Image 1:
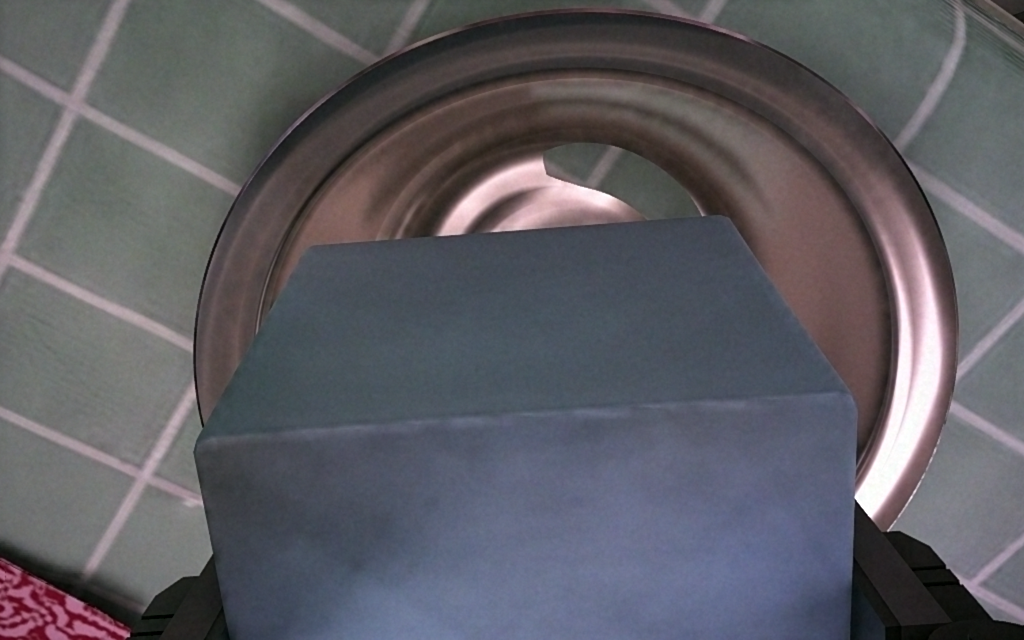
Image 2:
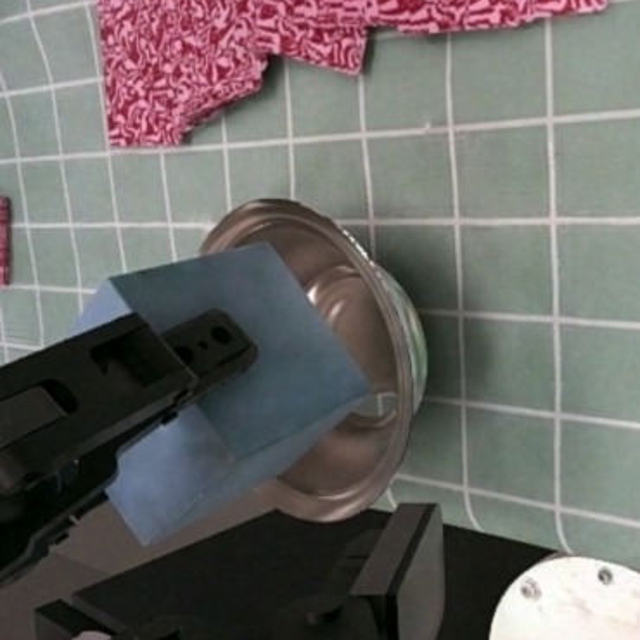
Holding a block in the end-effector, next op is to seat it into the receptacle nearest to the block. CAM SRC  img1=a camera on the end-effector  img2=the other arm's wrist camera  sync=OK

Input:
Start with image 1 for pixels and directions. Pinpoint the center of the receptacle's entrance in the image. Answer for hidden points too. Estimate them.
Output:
(578, 394)
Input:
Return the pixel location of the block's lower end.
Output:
(532, 430)
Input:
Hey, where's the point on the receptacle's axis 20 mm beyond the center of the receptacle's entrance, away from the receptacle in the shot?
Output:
(588, 459)
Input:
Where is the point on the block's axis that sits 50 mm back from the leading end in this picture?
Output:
(543, 606)
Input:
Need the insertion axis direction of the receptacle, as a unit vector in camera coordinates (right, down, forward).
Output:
[-0.02, -0.46, 0.89]
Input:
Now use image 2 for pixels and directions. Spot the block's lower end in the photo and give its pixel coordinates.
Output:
(276, 361)
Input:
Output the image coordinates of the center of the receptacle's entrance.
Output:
(287, 365)
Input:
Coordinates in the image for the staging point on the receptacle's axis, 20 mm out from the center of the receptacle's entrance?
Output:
(247, 375)
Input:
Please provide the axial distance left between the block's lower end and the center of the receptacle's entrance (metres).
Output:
0.0114 m
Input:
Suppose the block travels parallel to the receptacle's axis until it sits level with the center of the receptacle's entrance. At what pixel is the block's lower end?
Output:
(298, 356)
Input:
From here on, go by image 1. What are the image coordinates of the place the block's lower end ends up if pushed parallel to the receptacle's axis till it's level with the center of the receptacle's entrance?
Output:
(530, 395)
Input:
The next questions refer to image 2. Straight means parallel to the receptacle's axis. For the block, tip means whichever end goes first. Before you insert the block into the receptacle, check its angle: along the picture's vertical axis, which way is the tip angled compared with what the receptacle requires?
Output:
Up
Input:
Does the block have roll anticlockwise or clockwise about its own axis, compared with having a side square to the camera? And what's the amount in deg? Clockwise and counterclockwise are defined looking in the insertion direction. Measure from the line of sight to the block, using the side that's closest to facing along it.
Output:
anticlockwise, 18°
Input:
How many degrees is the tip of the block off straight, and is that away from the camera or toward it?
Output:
3°, away from the camera
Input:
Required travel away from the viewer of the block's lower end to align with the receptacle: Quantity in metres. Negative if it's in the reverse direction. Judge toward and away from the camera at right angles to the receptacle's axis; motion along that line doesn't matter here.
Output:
0.0081
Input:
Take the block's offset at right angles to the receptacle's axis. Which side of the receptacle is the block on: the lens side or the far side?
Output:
the lens side
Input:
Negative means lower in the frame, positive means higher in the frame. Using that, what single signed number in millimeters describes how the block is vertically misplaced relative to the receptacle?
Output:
+2.7 mm
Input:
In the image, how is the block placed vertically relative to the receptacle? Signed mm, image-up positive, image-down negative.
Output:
+2.7 mm
